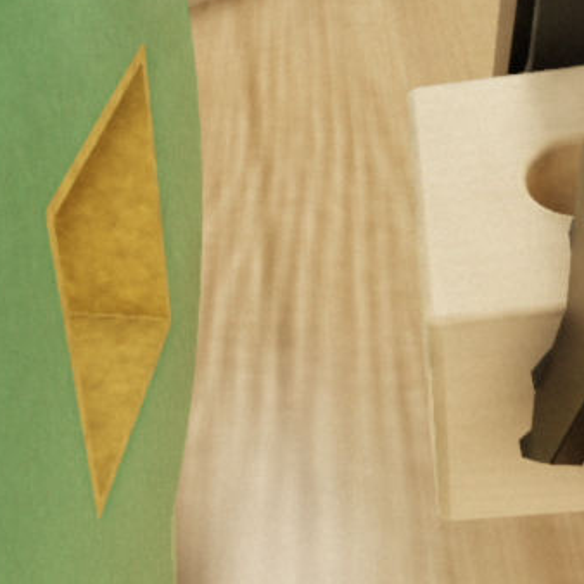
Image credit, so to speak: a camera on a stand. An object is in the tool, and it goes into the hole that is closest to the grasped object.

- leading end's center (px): [421, 311]
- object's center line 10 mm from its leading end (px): [525, 300]
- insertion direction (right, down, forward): [-0.98, -0.08, 0.16]
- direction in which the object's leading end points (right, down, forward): [-0.98, 0.08, 0.17]
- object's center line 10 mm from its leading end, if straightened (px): [525, 317]
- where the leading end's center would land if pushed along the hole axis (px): [126, 296]

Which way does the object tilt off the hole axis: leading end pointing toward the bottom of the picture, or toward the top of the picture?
down

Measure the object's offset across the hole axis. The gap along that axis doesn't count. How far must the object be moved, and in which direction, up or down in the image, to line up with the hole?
1.7 mm up

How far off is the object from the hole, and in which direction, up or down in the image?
1.7 mm down

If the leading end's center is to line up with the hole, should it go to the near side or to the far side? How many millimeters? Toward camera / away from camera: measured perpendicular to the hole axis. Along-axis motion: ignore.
near side, 2.2 mm

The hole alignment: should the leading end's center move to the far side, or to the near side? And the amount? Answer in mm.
near side, 2.2 mm

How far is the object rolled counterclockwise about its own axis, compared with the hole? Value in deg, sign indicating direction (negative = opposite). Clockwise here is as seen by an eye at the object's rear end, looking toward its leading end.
13

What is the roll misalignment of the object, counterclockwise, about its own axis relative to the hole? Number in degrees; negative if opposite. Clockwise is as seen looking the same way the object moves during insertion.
13
